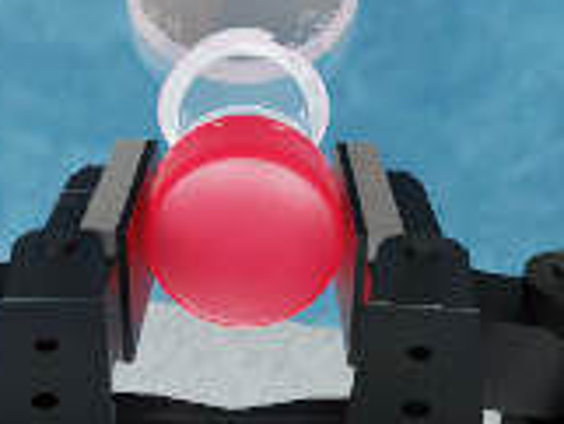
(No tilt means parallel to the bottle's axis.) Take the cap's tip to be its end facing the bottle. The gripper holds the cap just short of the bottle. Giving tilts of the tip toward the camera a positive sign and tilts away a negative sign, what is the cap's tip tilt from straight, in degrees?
-18°
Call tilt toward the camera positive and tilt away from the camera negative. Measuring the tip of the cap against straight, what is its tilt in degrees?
-18°
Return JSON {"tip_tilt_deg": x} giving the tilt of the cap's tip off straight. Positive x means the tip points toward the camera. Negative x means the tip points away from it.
{"tip_tilt_deg": -18}
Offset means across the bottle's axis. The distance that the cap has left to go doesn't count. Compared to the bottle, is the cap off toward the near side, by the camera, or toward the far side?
Toward the near side, 3 mm.
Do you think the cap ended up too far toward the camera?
Yes
